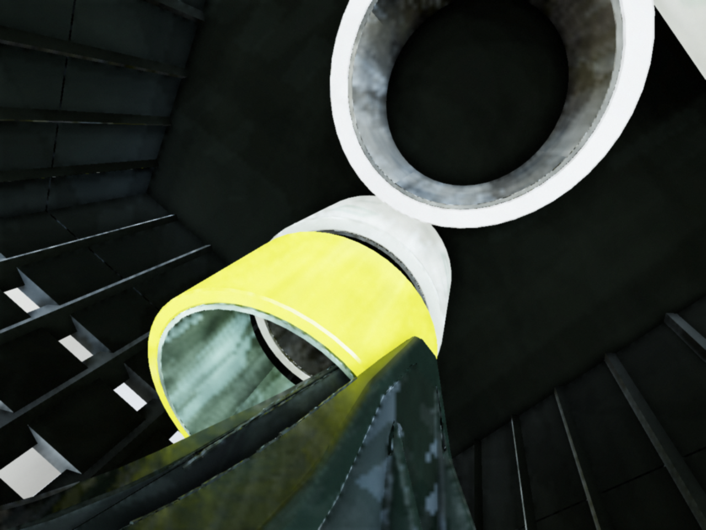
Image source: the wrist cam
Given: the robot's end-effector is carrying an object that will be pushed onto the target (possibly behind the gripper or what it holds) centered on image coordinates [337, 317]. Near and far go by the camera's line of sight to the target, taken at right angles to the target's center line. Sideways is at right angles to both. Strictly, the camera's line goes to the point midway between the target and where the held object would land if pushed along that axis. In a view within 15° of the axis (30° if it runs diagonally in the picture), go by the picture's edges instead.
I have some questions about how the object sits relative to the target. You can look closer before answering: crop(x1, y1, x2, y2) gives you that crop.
crop(180, 10, 590, 420)
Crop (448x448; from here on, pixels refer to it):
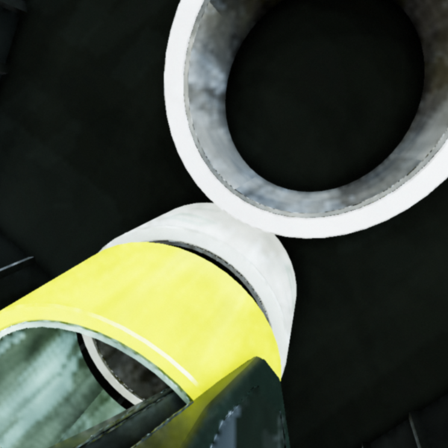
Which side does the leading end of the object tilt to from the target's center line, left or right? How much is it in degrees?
0 degrees
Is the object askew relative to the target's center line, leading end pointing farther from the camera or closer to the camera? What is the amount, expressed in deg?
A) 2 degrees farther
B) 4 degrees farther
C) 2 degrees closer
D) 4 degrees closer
D
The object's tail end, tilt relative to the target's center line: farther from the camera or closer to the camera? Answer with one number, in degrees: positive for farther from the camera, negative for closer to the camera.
4
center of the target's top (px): (172, 336)
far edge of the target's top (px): (125, 400)
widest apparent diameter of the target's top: 225 px
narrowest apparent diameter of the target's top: 184 px
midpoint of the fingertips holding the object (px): (228, 357)
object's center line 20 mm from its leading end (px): (135, 389)
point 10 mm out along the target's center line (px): (162, 348)
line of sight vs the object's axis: 44 degrees
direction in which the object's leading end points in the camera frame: [0.36, -0.40, 0.85]
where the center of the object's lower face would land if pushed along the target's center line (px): (173, 338)
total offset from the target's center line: 0.9 mm
